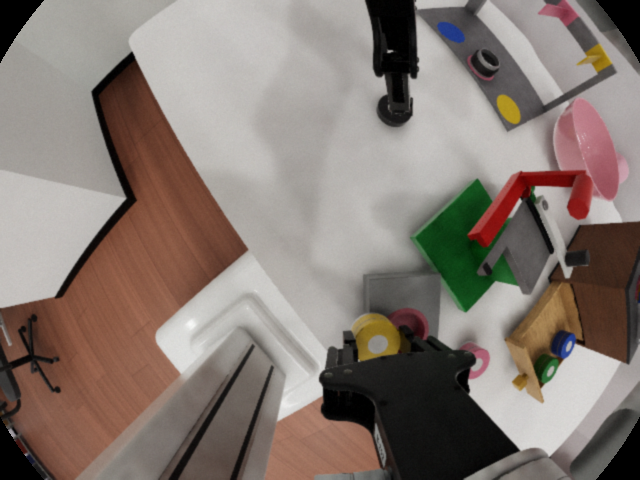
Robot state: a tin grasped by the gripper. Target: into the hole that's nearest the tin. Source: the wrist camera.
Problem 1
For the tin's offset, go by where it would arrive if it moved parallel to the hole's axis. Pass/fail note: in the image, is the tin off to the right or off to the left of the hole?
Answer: Off to the left

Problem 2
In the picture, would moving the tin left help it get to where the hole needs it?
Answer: No

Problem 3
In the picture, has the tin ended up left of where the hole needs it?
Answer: Yes

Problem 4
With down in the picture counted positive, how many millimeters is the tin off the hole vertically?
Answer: -5.4 mm

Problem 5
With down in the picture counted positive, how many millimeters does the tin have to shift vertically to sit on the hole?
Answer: 5.4 mm

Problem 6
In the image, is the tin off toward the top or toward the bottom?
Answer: Top
